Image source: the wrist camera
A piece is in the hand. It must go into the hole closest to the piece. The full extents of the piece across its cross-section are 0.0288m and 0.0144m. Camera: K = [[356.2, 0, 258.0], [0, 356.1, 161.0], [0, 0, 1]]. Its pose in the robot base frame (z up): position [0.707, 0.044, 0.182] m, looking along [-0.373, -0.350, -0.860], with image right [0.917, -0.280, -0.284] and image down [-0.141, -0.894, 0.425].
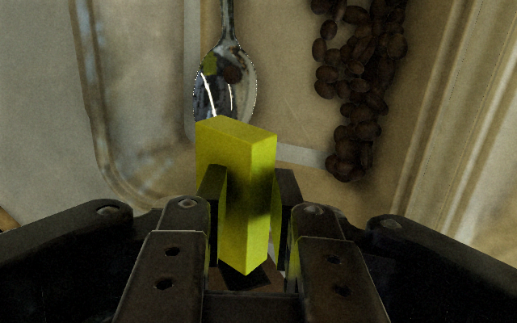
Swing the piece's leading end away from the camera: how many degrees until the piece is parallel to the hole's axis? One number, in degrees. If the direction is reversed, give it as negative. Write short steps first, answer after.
If it were straight, the piece would be seen about 48° from end-on
It's seen about 49° from end-on
Its rear end leans 49 - 48 = 1° further from the camera, so its leading end points nearer to the camera
Final answer: 1
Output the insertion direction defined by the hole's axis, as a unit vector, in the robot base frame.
[-0.34, -0.94, 0.00]
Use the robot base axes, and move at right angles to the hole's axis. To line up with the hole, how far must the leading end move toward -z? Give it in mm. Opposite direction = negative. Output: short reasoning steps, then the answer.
Move to the right ≈ 3.1 mm, along [0.89, -0.33, -0.32]
Move further from the camera ≈ 14.5 mm, along [-0.30, 0.11, -0.95]
z: 3.1 × -0.32 + 14.5 × -0.95 = -14.8 mm
Final answer: 14.8
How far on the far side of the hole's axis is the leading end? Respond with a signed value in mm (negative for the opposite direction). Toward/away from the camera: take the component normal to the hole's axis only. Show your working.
Leading end at (231, 252), hole at (238, 263)
Gap along the axis ≈ 20.1 mm
Pushed straight in, it lands at (230, 285)
Its miss has a component of 22.1 px nearer to the camera
Scale that way ≈ 1.53 px/mm
Offset = 22.1 / 1.53 = 14.4 mm
Final answer: -14.4
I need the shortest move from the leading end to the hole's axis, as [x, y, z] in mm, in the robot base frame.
[-1.6, 0.6, -14.7]
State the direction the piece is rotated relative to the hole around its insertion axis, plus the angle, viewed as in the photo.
counterclockwise, 28°
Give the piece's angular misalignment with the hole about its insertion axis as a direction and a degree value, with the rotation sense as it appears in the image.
anticlockwise 28 deg
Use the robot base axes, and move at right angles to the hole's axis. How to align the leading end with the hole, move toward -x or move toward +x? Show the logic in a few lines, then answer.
Move to the right ≈ 3.1 mm, along [0.89, -0.33, -0.32]
Move further from the camera ≈ 14.5 mm, along [-0.30, 0.11, -0.95]
x: 3.1 × 0.89 + 14.5 × -0.3 = -1.6 mm
Final answer: -x
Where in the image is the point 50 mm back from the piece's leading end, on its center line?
(235, 148)
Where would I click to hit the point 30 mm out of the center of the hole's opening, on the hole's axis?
(239, 214)
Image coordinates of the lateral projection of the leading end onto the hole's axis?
(239, 231)
